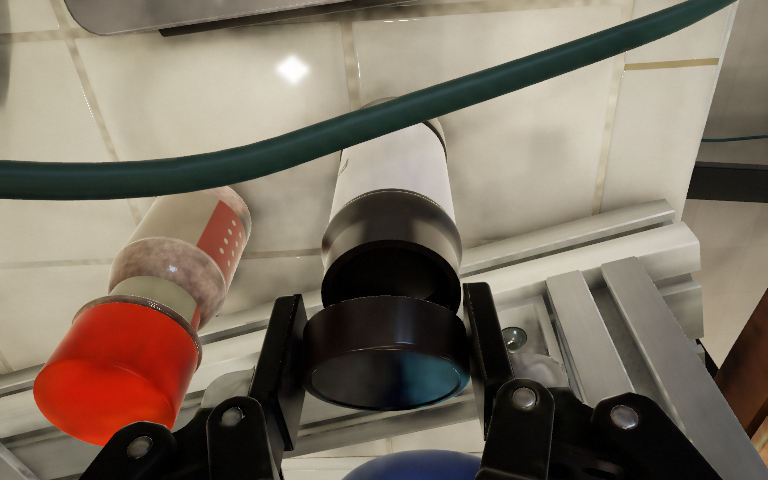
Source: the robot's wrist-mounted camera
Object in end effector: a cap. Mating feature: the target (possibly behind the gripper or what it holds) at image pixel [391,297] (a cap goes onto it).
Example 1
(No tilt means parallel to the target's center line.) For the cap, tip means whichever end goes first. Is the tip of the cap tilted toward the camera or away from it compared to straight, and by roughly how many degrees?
Toward the camera, 20°

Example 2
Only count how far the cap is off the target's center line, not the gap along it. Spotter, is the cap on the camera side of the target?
No

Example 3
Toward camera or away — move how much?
6.0 mm toward the camera.

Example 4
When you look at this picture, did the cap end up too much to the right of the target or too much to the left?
left

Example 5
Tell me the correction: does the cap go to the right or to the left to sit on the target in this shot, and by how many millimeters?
To the right, 1.7 millimeters
